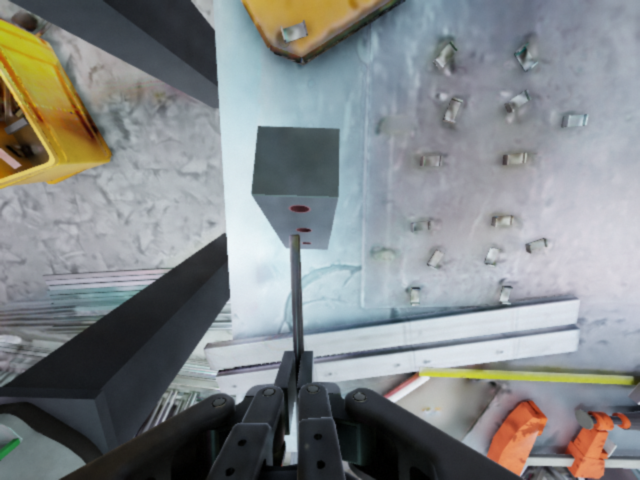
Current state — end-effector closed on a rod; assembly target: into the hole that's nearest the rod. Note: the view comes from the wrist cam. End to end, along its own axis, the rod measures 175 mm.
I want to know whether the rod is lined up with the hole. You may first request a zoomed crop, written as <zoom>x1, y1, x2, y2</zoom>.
<zoom>240, 200, 340, 300</zoom>
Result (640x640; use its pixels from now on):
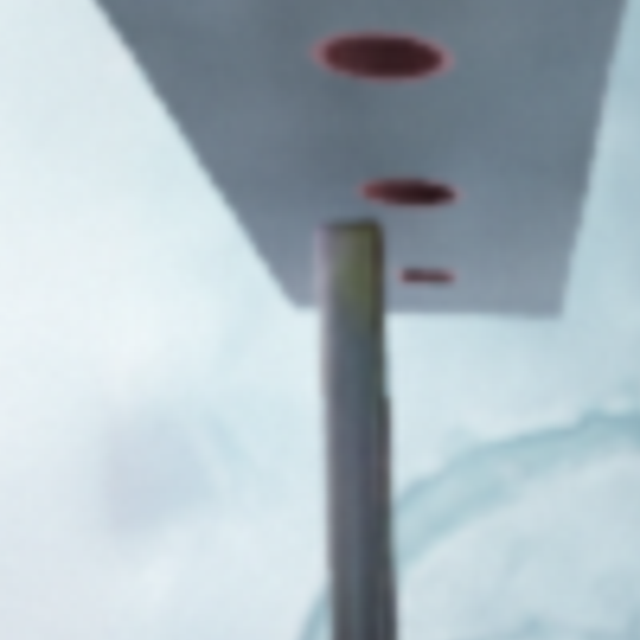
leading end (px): (348, 221)
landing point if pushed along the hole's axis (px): (350, 188)
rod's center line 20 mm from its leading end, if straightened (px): (336, 447)
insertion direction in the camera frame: [0.03, -0.97, 0.22]
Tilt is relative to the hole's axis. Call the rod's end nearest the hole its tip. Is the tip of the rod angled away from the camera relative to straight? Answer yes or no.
no
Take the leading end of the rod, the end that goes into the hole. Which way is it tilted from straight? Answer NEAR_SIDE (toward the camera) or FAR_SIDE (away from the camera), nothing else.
NEAR_SIDE
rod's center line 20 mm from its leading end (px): (357, 446)
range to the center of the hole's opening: 14.5 cm
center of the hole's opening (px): (409, 193)
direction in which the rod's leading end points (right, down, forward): [-0.03, -1.00, -0.03]
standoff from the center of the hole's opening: 2.9 mm
